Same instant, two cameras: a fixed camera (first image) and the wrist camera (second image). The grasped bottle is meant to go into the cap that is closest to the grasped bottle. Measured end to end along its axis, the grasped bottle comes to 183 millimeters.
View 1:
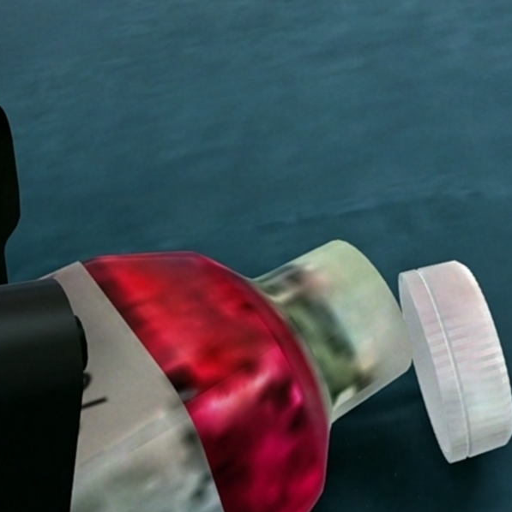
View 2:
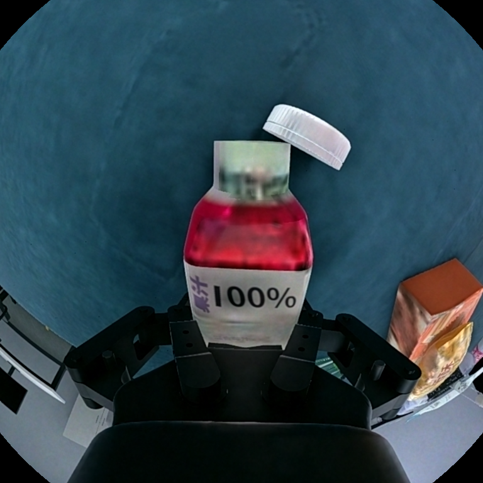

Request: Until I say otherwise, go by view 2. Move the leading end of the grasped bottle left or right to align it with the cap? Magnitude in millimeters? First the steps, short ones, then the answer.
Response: Leading end at [252, 140], cap at [301, 147]
Gap along the axis ≈ 7.6 mm
Pushed straight in, it lands at [259, 125]
Its miss has a component of 47.4 px left
Scale that way ≈ 2.26 px/mm
Offset = 47.4 / 2.26 = 21.0 mm
So: right, 21.0 mm
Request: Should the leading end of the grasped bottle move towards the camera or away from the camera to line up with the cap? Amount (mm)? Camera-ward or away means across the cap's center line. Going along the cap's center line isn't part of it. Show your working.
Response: View 2: leading end at [252, 140], cap at [301, 147]
View 1: leading end at [367, 306], cap at [424, 366]
Let g be the gap along the axis, d the offset away from view 2's camera, and s the offset to the right in view 2
s ≈ -21.0 mm
In view 2 it looks 7.3 mm out along the axis: 1.0 g + 0.05 d = 7.3
In view 1 it looks -15.9 mm across the axis (down is positive): 0.8 d + 0.6 s = -15.9
Solving: g = 7.5 mm, d = -4.1 mm
So: away, 4.1 mm
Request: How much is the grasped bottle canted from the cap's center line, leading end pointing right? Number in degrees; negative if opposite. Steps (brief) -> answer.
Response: Leading end at [252, 140]
50 mm back along its center line: [248, 240]
If it were straight, that would be at [209, 231]
The difference has a component of 38.9 px right
At about 1.93 px/mm, that's 38.9 / 1.93 = 20.2 mm
Its rear end leans asin(20.2 / 50) = 24° that way, so its leading end points left
So: -24
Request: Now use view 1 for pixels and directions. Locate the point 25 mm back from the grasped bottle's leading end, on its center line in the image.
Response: [269, 363]
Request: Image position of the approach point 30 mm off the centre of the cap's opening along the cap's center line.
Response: [278, 406]
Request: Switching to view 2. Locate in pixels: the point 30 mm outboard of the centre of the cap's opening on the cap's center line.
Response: [271, 202]
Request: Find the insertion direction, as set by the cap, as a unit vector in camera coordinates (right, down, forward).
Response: [0.42, -0.78, -0.46]
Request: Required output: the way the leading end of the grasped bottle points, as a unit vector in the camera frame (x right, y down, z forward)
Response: [0.02, -0.87, -0.49]
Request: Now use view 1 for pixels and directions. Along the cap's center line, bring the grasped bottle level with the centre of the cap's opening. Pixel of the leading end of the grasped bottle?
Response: [400, 297]
